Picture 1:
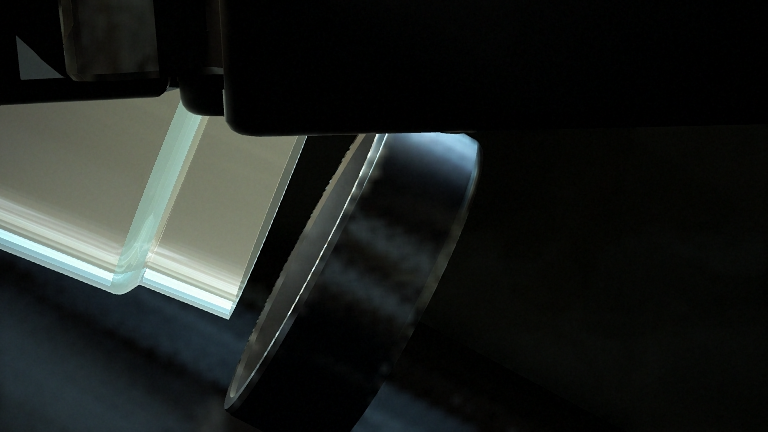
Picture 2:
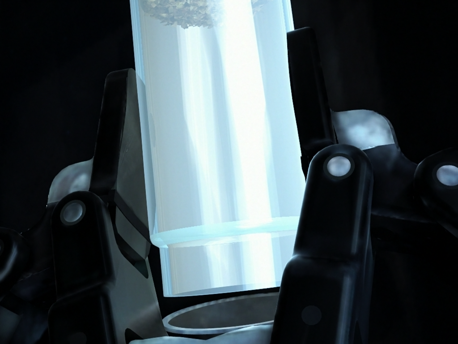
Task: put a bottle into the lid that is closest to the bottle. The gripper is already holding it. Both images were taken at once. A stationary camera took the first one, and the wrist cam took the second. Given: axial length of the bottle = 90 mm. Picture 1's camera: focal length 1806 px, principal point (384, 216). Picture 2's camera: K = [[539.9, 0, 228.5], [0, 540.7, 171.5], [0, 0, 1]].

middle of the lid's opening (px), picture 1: (306, 252)
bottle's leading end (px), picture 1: (286, 176)
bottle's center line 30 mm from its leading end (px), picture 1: (60, 83)
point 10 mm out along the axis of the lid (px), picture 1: (235, 214)
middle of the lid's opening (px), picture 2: (244, 309)
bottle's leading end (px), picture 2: (241, 287)
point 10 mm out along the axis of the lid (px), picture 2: (239, 270)
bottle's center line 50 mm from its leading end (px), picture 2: (219, 94)
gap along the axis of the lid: 7 mm
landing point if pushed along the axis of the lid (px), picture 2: (245, 314)
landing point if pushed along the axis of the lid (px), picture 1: (333, 200)
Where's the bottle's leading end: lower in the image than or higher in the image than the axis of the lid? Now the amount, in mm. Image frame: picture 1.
higher, 7 mm
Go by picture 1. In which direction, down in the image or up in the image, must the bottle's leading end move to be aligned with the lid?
down
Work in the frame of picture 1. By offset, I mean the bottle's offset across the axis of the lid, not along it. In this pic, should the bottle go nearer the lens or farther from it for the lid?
Nearer
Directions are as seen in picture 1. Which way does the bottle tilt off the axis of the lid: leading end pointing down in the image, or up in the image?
up
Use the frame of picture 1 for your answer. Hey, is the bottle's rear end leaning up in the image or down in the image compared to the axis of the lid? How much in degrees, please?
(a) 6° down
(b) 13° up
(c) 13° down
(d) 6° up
a
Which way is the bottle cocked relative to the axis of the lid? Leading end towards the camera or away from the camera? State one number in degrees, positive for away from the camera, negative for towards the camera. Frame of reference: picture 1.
-1
